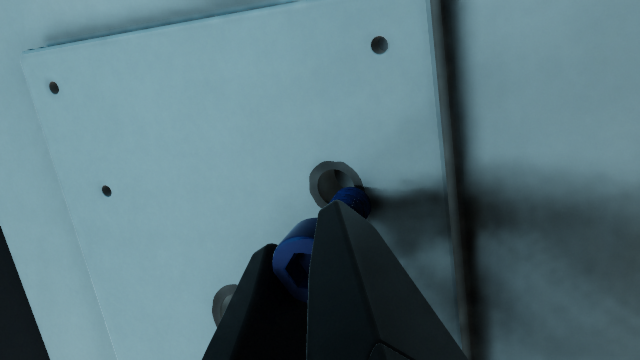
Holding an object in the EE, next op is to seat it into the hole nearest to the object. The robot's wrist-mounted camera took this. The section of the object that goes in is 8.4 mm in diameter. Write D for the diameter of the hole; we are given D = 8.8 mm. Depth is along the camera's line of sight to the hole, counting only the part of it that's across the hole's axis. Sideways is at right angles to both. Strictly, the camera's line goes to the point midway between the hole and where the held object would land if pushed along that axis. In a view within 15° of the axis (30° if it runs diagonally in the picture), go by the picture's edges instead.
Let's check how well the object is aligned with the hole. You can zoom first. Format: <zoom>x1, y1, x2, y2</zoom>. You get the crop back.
<zoom>290, 120, 440, 270</zoom>
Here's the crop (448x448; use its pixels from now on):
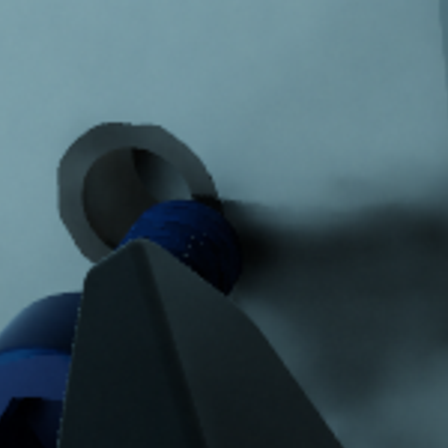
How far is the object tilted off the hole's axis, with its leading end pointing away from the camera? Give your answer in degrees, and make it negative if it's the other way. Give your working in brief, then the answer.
Leading end at [187, 250]
20 mm back along its center line: [94, 377]
If it were straight, that would be at [71, 375]
The difference has a component of 15.0 px toward the camera
At about 13.38 px/mm, that's 15.0 / 13.38 = 1.1 mm
Its back end leans asin(1.1 / 20) = 3° that way, so its leading end points away from the camera
Answer: 3
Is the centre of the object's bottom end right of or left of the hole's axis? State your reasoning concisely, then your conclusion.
Leading end at [187, 250], hole at [137, 204]
Gap along the axis ≈ 2.0 mm
Pushed straight in, it lands at [196, 240]
Its miss has a component of 67.6 px right
Scale that way ≈ 13.82 px/mm
Offset = 67.6 / 13.82 = 4.9 mm
Answer: right
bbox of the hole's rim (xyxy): [81, 147, 194, 260]
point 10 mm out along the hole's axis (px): [81, 256]
